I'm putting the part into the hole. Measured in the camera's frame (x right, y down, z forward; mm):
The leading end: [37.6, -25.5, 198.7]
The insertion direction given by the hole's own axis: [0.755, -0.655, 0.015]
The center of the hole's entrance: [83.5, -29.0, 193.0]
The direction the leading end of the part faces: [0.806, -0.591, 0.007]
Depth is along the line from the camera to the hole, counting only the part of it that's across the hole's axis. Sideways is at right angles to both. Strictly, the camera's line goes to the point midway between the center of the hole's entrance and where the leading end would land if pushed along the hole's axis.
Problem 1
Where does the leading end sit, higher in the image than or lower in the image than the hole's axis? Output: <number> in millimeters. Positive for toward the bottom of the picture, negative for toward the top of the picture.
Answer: -27.9

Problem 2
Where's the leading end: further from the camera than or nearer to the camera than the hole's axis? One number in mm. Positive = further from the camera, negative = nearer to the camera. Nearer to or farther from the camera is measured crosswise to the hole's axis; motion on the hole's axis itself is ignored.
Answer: +3.6

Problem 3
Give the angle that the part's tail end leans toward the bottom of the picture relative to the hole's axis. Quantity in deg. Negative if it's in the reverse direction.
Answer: -5
